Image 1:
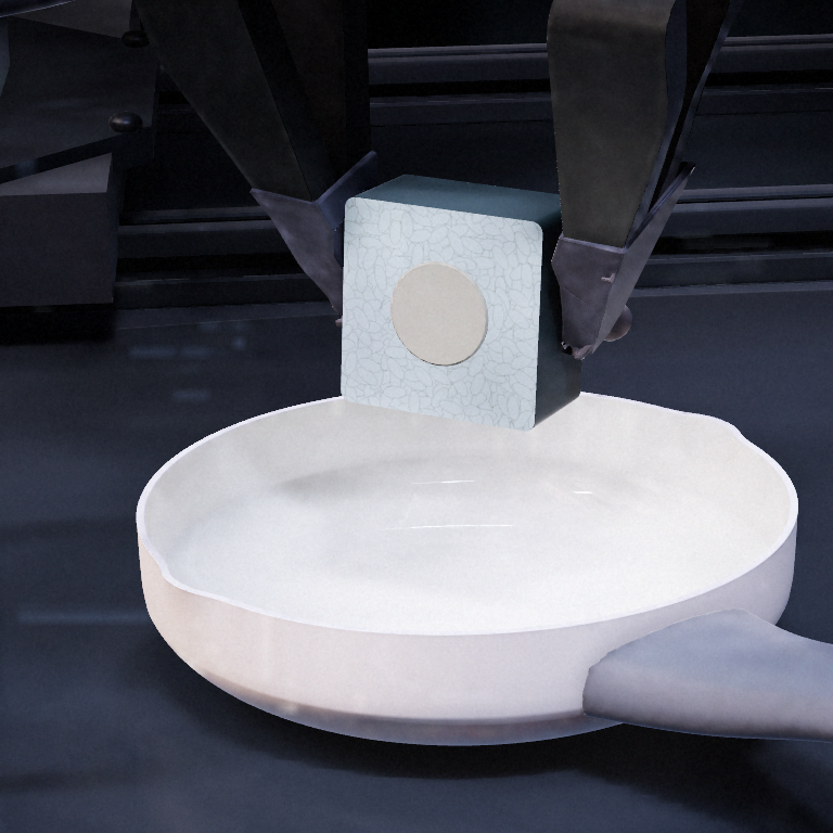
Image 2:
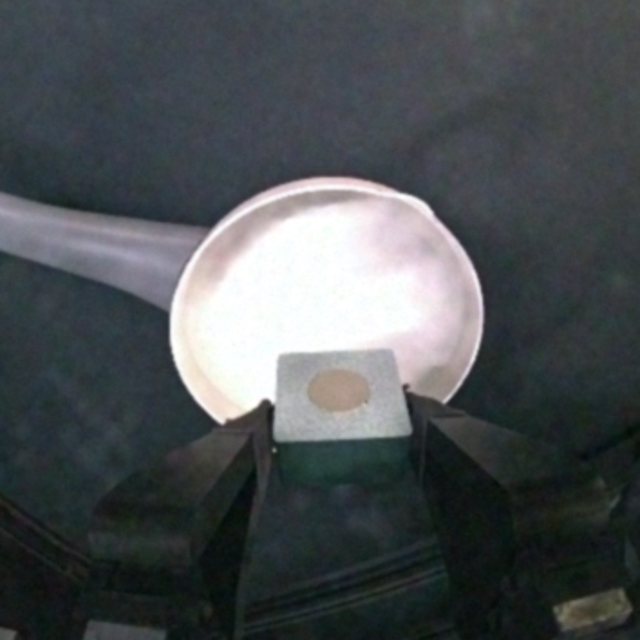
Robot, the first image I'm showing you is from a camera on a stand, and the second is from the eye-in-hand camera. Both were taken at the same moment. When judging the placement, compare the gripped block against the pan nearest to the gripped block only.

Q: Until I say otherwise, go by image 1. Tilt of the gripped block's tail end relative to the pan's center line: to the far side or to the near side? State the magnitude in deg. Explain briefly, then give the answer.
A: If it were straight, the gripped block would be seen about 70° from end-on
It's seen about 73° from end-on
Its tail end leans 73 - 70 = 3° to the far side, so its leading end points to the near side
Final answer: far side, 3 deg
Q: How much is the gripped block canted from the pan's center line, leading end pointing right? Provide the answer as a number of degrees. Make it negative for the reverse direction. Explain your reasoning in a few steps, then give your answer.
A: Leading end at [460, 401]
30 mm back along its center line: [466, 234]
If it were straight, that would be at [459, 237]
The difference has a component of 7.8 px right
At about 5.81 px/mm, that's 7.8 / 5.81 = 1.3 mm
Its tail end leans asin(1.3 / 30) = 2° that way, so its leading end points left
Final answer: -2
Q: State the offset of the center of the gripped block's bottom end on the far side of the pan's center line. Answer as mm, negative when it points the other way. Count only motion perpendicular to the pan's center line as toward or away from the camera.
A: -0.2
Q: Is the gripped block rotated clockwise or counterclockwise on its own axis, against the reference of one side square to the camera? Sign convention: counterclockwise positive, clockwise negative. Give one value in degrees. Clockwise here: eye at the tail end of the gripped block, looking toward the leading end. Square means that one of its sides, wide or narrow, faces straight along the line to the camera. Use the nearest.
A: -24
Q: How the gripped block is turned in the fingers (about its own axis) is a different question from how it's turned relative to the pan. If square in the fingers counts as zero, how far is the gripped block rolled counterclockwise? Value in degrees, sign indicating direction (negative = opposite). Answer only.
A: -1
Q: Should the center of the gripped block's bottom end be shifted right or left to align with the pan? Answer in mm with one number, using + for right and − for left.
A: 0.0
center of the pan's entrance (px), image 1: [461, 497]
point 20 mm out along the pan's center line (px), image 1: [460, 391]
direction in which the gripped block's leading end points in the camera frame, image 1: [-0.03, 0.95, 0.30]
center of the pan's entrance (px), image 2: [332, 344]
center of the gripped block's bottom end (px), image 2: [335, 375]
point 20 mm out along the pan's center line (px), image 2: [336, 378]
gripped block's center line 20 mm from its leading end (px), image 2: [339, 419]
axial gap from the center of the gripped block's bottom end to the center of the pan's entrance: 18.4 mm
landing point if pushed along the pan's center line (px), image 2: [331, 344]
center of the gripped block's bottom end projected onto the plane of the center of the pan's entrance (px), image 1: [462, 497]
